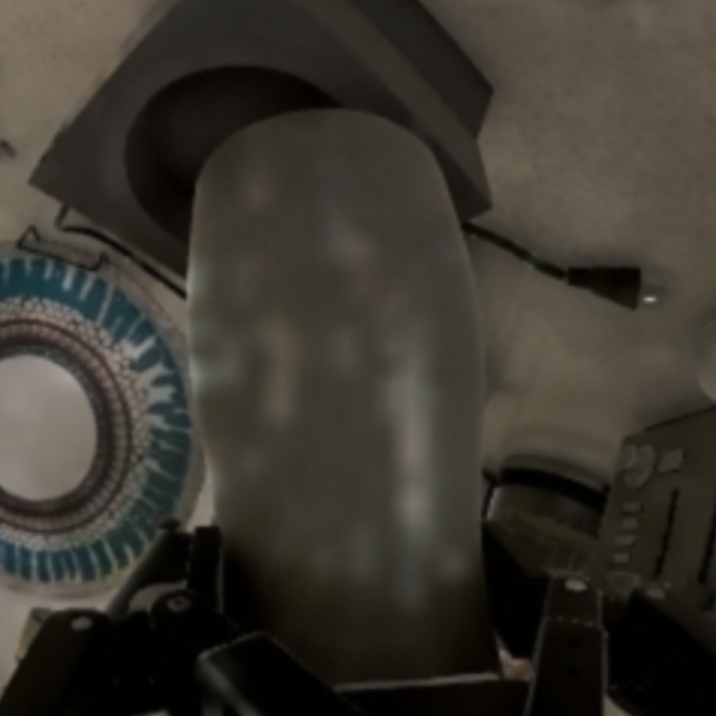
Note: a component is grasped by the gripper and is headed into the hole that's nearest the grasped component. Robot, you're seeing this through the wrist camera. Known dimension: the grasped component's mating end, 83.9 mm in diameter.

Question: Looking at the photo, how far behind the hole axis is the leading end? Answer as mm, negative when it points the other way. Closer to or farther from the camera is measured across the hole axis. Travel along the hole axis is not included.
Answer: -5.3
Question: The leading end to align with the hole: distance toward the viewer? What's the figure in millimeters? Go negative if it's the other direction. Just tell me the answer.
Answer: -5.3
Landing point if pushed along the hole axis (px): (320, 172)
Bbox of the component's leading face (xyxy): [199, 105, 437, 253]
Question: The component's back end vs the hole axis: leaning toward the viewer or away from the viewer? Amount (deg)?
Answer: 13 degrees away
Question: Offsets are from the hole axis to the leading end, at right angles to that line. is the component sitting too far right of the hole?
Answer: yes
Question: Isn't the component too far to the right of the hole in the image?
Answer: Yes
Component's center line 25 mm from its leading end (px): (326, 249)
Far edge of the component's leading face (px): (299, 253)
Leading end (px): (319, 189)
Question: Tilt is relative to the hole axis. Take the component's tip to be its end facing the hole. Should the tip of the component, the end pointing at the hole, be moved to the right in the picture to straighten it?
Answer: Yes
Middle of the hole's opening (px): (246, 173)
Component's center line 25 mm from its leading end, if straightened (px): (315, 236)
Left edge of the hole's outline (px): (124, 162)
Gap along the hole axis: 10.8 mm
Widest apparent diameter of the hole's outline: 249 px
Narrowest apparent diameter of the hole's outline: 193 px
